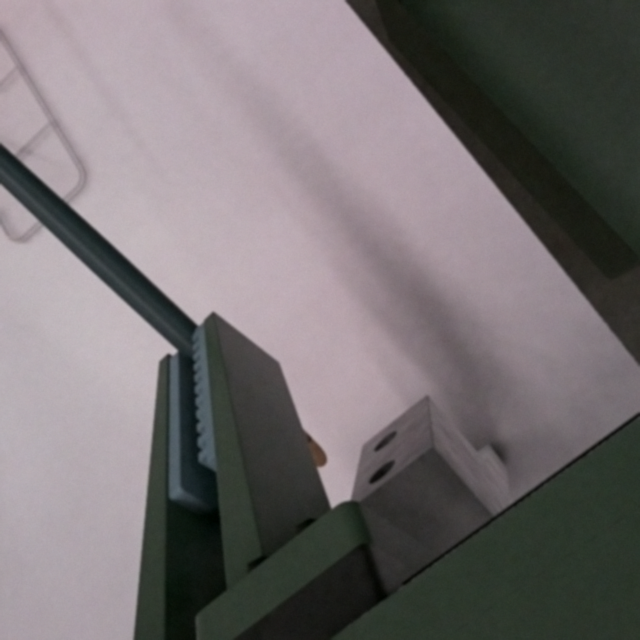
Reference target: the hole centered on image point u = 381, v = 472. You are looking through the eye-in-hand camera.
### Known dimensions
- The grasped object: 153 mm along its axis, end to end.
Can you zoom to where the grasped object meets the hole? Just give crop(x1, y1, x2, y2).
crop(300, 440, 430, 570)
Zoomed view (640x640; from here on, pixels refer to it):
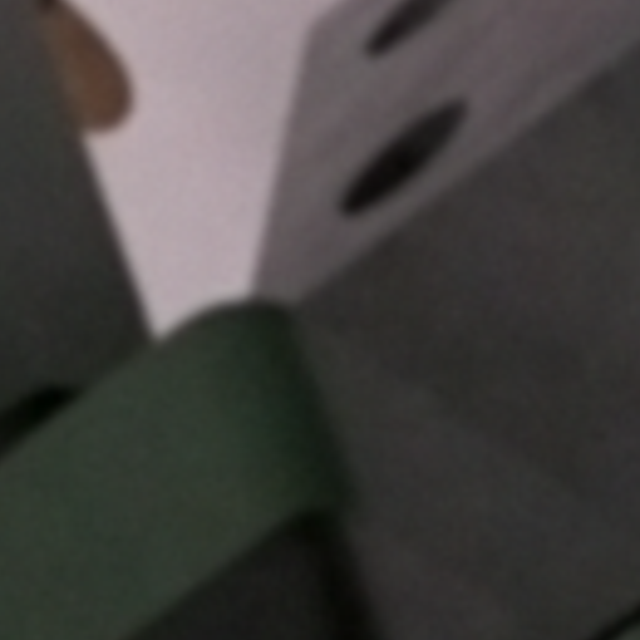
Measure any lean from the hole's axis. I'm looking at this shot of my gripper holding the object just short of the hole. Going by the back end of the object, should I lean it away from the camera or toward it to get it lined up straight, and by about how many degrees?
Away from the camera, 14.3°
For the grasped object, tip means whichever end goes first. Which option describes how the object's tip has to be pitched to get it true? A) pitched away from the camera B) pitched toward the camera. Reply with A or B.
B
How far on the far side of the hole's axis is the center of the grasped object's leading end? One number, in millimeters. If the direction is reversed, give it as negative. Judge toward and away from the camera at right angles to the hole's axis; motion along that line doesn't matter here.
-1.2
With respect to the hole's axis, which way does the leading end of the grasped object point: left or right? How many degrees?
Right, 4.9°
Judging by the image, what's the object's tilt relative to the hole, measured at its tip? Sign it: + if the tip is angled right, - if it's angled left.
4.9°
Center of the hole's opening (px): (403, 157)
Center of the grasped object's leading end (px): (121, 125)
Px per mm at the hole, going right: 18.0
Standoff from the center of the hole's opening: 12.2 mm
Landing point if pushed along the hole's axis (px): (266, 293)
